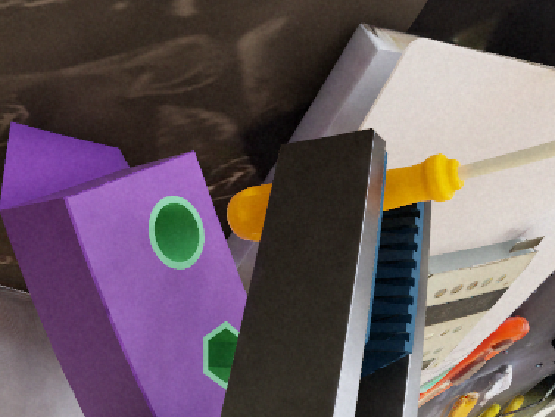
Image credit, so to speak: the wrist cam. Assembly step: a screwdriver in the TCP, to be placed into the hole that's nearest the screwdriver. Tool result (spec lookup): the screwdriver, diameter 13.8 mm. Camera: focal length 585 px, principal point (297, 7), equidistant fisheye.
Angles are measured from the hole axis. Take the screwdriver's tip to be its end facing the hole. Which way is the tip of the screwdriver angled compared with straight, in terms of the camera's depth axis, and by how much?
Toward the camera, 3°
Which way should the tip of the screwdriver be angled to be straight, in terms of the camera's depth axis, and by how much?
Away from the camera, 3°
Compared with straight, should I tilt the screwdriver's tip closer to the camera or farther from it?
Farther from the camera.
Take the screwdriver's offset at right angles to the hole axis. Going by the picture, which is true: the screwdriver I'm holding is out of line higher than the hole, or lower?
higher
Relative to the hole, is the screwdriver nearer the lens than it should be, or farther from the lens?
Nearer
